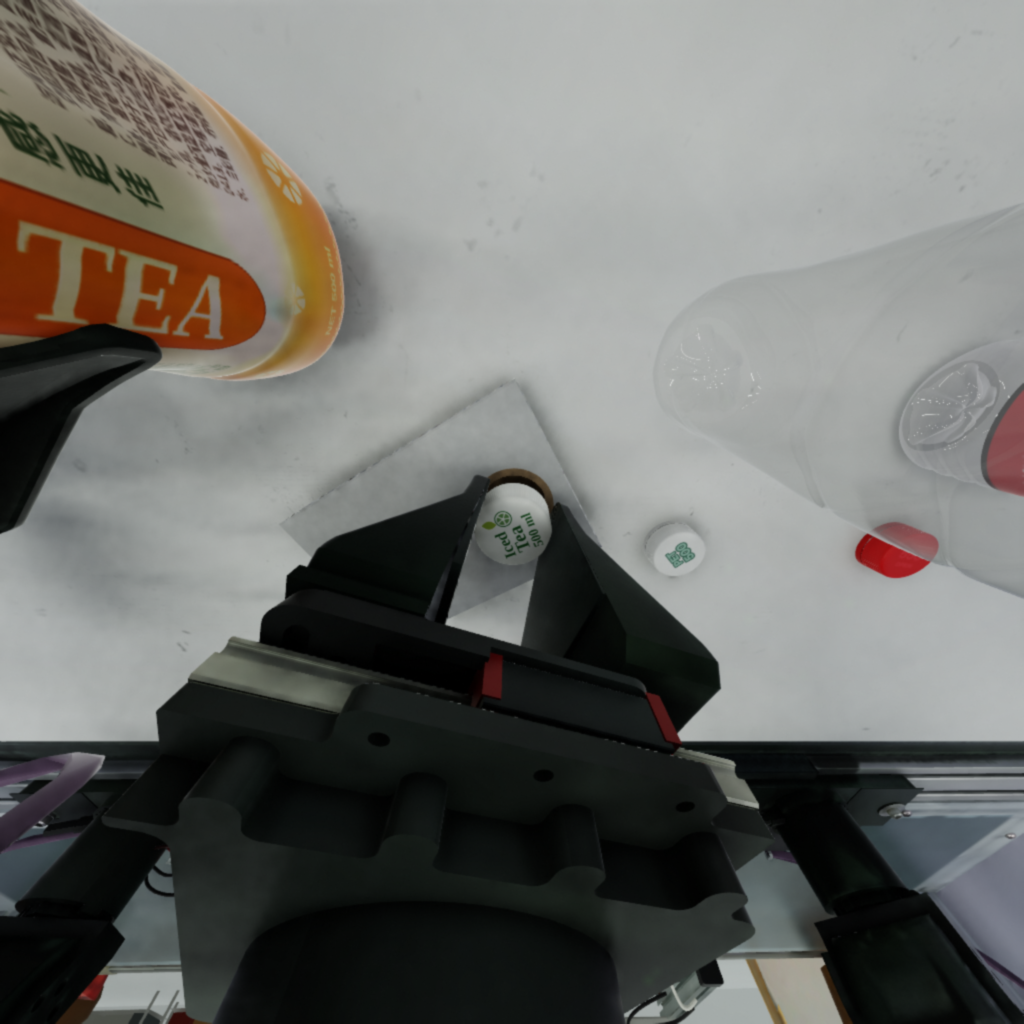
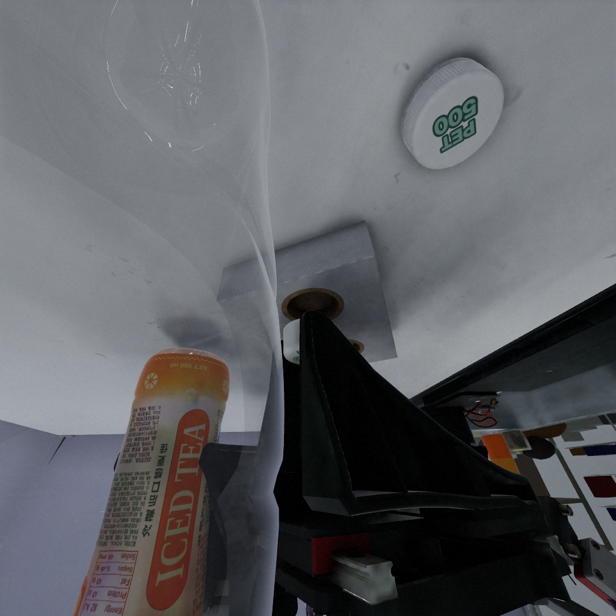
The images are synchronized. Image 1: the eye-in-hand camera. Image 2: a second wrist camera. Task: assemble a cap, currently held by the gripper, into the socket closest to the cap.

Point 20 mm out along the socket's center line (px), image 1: (514, 526)
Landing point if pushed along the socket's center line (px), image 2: (308, 308)
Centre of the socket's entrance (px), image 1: (513, 507)
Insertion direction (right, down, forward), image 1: [-0.02, -0.41, 0.91]
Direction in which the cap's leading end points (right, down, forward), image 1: [0.01, -0.40, 0.92]
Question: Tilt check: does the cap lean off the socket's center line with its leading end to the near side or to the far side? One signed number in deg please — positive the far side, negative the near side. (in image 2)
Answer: -1.5
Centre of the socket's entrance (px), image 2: (312, 308)
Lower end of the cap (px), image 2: (310, 330)
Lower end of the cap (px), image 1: (513, 516)
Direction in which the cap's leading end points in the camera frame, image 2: [-0.03, -0.83, 0.55]
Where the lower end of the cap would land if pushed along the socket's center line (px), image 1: (512, 502)
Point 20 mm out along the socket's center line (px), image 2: (314, 337)
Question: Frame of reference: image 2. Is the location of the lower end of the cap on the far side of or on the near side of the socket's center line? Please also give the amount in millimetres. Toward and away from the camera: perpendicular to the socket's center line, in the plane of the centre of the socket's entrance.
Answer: 0.1 mm to the far side
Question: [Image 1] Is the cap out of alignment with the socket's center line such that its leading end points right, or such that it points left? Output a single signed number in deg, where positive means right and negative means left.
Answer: 1.6
